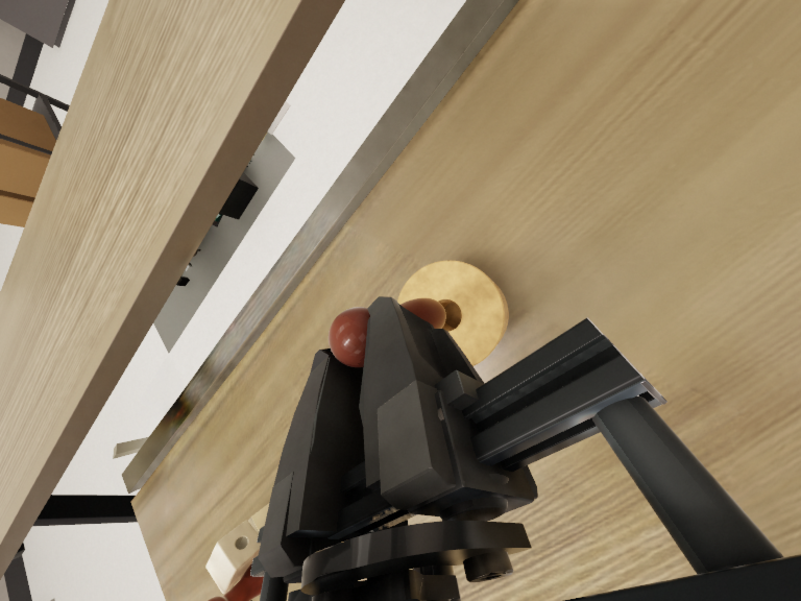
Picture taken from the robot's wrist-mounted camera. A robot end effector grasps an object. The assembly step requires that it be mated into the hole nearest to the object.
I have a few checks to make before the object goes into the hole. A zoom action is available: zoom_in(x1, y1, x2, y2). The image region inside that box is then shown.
zoom_in(400, 260, 510, 370)
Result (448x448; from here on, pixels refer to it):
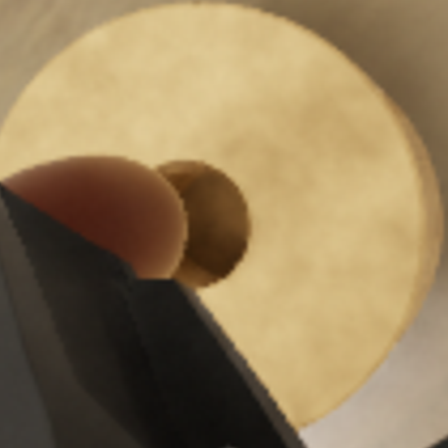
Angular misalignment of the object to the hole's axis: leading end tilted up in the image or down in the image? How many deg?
up, 5°
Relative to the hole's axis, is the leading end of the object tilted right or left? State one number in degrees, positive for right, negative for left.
+3
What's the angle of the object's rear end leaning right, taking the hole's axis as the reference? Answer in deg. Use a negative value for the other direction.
-3
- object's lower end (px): (124, 225)
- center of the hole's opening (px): (184, 225)
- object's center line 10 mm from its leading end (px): (94, 234)
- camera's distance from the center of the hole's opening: 17.6 cm
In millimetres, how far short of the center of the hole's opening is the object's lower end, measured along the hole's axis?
Can't tell exactly from nearly end-on: probably 27 to 46 mm. A look from the side would help.
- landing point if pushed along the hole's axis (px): (194, 221)
